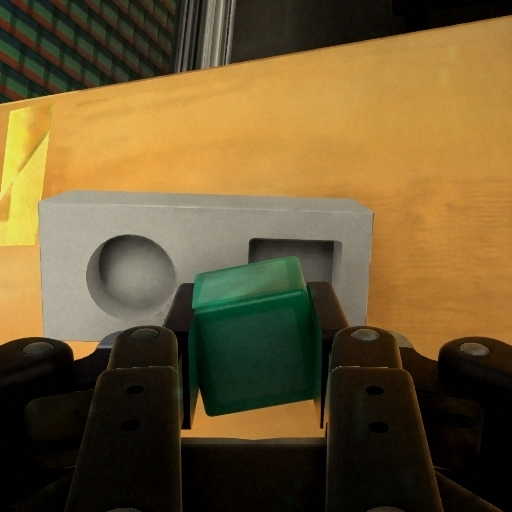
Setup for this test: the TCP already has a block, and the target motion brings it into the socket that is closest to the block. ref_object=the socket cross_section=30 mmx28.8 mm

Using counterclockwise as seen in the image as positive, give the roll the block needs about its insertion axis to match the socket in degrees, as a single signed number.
-13
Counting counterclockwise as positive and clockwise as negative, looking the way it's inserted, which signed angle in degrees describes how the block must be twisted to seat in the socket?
-13°
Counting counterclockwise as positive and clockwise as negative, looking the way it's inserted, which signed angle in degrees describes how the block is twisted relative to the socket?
13°
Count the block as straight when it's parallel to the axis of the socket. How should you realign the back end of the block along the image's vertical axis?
Tilt it up
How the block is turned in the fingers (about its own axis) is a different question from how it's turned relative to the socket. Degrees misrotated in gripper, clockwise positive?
-11°
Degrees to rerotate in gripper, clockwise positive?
+11°
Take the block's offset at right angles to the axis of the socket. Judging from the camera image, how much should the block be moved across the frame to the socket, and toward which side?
13 mm toward the right
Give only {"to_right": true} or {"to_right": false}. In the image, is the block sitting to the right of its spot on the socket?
{"to_right": false}
